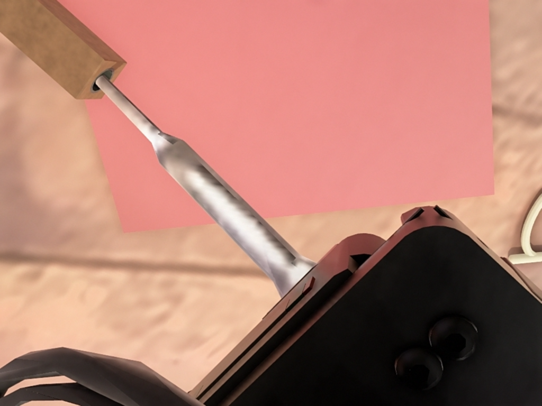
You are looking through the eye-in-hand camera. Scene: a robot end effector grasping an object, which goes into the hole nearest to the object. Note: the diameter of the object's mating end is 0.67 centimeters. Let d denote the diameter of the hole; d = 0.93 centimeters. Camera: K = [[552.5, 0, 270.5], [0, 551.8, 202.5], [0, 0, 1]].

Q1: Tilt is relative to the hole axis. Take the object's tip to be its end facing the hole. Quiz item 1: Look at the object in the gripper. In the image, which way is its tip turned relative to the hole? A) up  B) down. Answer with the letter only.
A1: A
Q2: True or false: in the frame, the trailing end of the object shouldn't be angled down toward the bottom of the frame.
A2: True
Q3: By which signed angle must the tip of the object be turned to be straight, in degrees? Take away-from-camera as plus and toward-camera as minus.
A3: -7°
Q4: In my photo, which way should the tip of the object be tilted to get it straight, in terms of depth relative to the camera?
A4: Toward the camera
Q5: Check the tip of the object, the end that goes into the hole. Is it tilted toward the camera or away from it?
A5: Away from it
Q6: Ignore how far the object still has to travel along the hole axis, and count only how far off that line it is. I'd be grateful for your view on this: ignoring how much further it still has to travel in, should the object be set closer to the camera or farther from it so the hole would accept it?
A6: farther
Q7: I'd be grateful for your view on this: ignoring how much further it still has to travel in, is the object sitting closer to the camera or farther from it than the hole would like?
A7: closer
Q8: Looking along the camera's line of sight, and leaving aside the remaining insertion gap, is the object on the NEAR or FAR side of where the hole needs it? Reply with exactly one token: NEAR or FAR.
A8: NEAR
